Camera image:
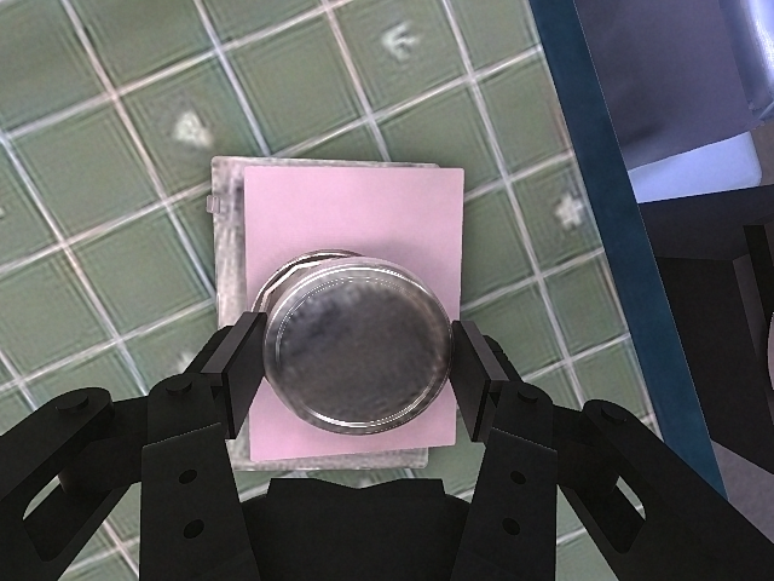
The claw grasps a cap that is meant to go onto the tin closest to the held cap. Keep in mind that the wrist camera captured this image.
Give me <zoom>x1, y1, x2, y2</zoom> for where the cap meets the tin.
<zoom>170, 70, 540, 440</zoom>
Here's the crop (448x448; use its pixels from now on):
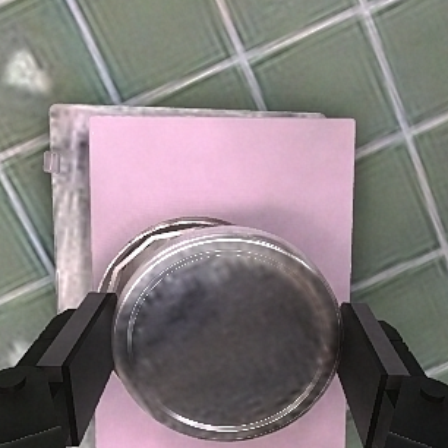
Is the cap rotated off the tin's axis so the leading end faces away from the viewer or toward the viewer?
Toward
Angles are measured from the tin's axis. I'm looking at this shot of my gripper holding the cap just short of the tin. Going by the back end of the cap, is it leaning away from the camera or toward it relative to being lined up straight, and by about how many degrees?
Away from the camera, 9.2°
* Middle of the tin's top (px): [195, 320]
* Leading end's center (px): [229, 333]
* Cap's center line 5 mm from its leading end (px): [229, 340]
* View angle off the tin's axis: 16.1 degrees
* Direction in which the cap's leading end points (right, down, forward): [-0.06, -0.30, 0.95]
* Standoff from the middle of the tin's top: 9 mm
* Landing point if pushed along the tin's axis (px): [229, 325]
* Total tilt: 9.3 degrees
